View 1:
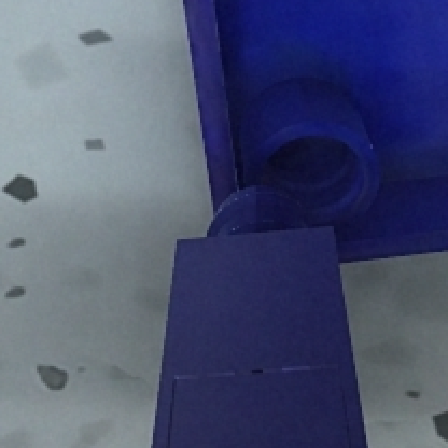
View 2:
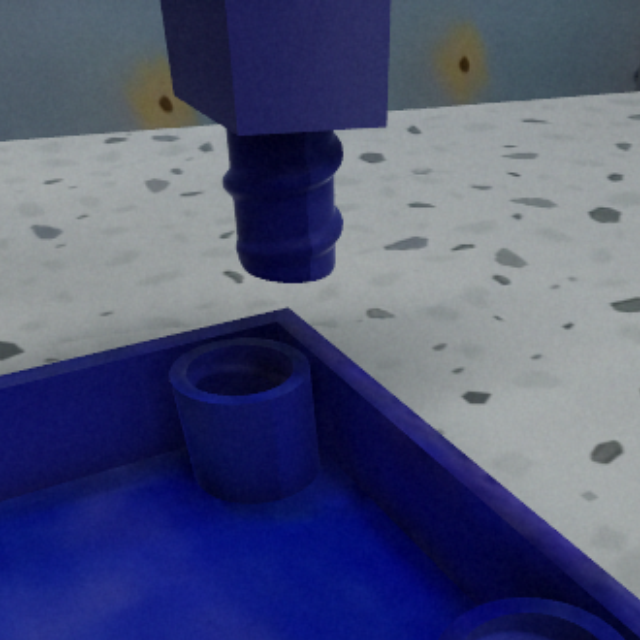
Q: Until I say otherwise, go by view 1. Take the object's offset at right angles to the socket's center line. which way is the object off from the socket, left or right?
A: left

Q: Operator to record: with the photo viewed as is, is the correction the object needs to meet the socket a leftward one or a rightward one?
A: Rightward

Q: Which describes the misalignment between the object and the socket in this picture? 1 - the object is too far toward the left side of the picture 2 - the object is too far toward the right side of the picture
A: 1

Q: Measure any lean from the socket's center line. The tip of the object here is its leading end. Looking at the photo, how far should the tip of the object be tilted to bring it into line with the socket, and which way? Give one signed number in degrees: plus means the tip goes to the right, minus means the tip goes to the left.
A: -3°

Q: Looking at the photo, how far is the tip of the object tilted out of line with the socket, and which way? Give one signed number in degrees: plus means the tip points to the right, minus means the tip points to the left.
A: 3°

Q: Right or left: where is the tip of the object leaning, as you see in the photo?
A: right

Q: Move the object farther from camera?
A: Yes

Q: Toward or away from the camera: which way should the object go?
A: Away from the camera

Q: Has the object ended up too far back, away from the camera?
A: No
